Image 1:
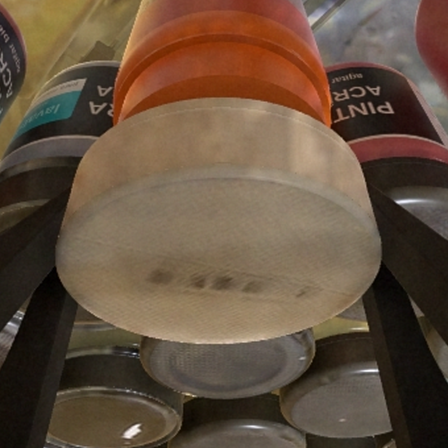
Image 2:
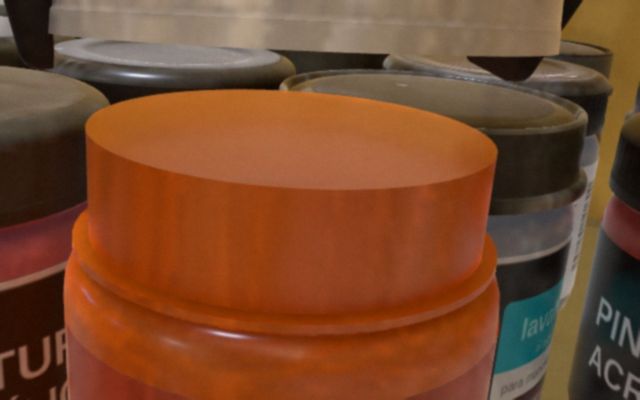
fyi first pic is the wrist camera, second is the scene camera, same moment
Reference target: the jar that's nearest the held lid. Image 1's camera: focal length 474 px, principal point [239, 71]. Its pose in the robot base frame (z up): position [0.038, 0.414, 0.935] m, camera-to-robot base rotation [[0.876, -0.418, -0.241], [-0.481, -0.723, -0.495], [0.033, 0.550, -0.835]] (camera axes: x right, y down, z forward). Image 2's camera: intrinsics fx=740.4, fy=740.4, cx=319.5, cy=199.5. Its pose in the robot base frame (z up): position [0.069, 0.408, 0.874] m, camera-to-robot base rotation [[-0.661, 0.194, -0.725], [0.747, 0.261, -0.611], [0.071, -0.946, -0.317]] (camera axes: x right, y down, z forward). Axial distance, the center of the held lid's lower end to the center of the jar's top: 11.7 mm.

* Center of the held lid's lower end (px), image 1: [220, 204]
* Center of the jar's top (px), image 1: [223, 166]
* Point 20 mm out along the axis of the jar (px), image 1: [223, 234]
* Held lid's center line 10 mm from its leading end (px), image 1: [220, 244]
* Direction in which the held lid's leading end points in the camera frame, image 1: [-0.03, -0.62, 0.78]
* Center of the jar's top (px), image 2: [294, 127]
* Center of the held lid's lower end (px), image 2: [304, 40]
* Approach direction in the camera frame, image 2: [-0.07, 0.95, 0.32]
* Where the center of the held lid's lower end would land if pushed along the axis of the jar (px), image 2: [298, 127]
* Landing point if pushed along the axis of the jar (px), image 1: [220, 166]
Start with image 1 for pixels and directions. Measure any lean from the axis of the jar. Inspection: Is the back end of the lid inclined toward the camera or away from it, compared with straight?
The back end is inclined 5° away from the camera.
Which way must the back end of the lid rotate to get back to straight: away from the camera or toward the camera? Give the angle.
Toward the camera, 5°
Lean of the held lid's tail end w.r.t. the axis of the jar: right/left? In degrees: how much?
0°
